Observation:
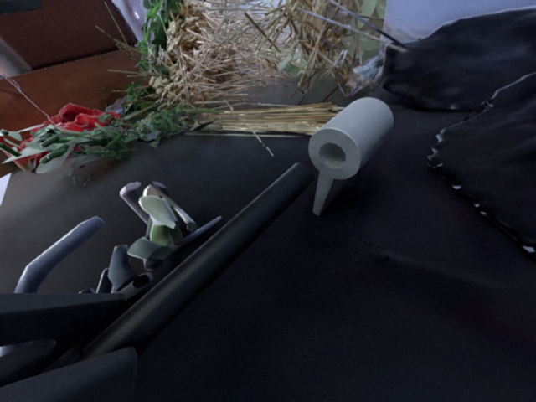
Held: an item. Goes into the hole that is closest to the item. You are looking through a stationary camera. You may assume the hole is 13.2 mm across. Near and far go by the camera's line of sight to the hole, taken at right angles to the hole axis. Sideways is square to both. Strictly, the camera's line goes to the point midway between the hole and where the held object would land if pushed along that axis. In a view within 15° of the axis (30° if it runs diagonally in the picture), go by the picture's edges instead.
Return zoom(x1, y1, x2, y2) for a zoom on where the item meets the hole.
zoom(220, 110, 380, 270)
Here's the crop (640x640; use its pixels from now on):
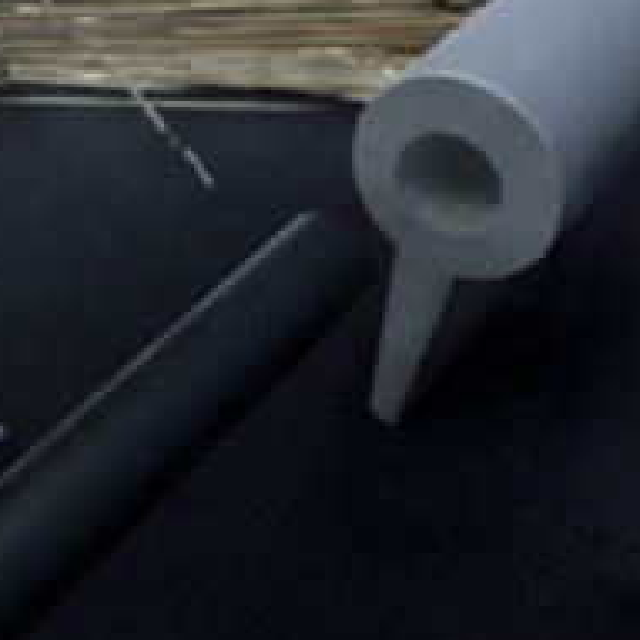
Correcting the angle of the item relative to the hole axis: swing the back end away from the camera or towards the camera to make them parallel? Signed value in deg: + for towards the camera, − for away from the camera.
0
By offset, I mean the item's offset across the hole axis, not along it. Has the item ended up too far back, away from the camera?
Yes
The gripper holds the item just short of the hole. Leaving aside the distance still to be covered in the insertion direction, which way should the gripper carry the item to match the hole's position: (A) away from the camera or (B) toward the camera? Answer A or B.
B
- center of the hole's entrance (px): (446, 186)
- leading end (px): (333, 257)
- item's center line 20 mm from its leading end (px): (219, 362)
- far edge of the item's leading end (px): (311, 278)
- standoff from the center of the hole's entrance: 11.5 mm
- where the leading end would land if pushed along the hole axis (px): (389, 204)
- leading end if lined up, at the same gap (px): (386, 243)
